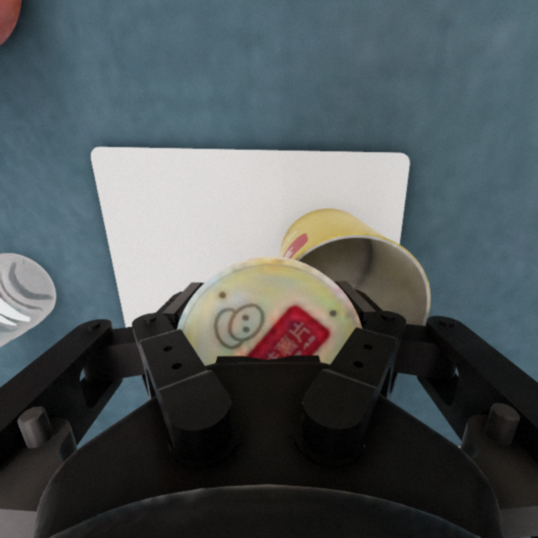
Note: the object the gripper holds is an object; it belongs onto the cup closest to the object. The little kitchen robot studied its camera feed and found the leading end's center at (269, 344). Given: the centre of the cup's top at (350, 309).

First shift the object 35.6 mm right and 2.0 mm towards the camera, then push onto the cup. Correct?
Not yet. Swing the object's rear end 6° left and 11° away from the camera, pivoting on its leading end. Then make that move, and guide it straight on.
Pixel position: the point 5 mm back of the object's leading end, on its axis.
(269, 349)
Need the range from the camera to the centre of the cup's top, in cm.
13.0 cm
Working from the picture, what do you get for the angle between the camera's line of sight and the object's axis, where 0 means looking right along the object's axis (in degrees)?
22
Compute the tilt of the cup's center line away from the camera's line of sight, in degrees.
30
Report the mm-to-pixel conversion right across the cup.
2.3
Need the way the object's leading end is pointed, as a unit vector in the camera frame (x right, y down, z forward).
[-0.01, -0.13, 0.99]
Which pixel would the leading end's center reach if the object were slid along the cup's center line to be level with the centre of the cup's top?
(271, 324)
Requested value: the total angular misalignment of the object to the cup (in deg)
13
